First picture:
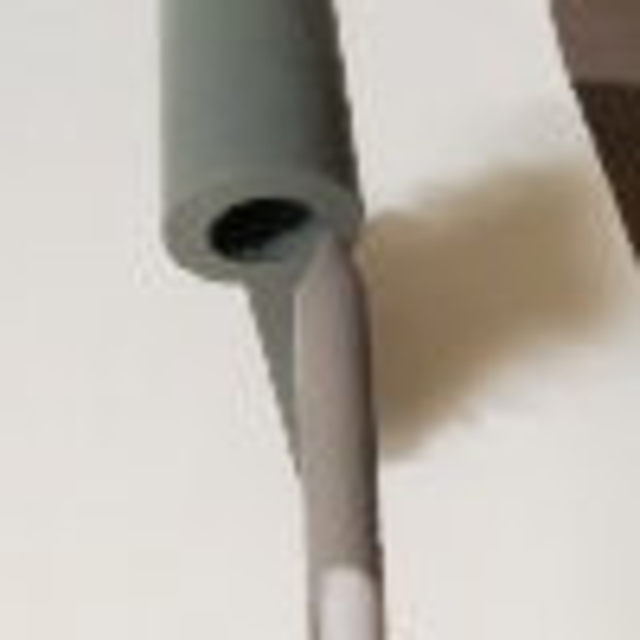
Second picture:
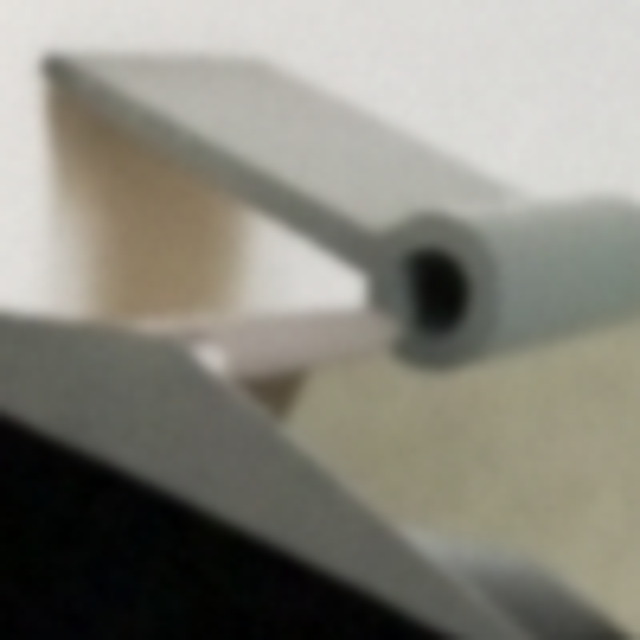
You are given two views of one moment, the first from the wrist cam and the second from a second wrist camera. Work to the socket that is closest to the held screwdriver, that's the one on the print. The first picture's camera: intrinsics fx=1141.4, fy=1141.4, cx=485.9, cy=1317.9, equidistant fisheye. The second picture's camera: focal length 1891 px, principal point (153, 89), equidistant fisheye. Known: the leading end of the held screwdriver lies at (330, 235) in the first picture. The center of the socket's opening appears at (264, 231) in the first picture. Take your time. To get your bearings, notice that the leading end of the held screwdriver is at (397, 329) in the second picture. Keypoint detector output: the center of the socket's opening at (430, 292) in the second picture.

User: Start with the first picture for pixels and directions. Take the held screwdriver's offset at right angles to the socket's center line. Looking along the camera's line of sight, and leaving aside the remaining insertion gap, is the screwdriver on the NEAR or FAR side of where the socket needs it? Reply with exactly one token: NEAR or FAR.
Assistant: FAR
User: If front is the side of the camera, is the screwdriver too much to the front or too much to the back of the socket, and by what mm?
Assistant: Too much to the back, 1.8 mm.
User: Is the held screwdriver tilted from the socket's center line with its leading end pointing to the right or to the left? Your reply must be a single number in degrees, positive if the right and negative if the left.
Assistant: 3
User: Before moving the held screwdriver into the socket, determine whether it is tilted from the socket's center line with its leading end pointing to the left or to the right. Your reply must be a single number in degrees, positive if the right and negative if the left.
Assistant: 3
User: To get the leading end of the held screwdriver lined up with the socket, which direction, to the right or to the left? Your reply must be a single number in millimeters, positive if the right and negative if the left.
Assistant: -5.8
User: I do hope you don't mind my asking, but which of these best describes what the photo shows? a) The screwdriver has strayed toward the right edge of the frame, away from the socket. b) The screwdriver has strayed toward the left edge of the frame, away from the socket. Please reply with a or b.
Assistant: a
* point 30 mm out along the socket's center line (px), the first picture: (288, 485)
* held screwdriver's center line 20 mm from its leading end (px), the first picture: (336, 395)
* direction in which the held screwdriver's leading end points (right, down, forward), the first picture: [-0.07, -0.97, -0.23]
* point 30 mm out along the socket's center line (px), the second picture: (280, 318)
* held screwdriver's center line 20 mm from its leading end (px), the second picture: (304, 339)
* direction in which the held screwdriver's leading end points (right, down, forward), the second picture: [0.59, 0.05, 0.81]
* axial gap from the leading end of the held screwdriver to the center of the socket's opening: 0.1 mm
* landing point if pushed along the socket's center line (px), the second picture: (397, 329)
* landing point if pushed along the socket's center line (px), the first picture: (330, 234)
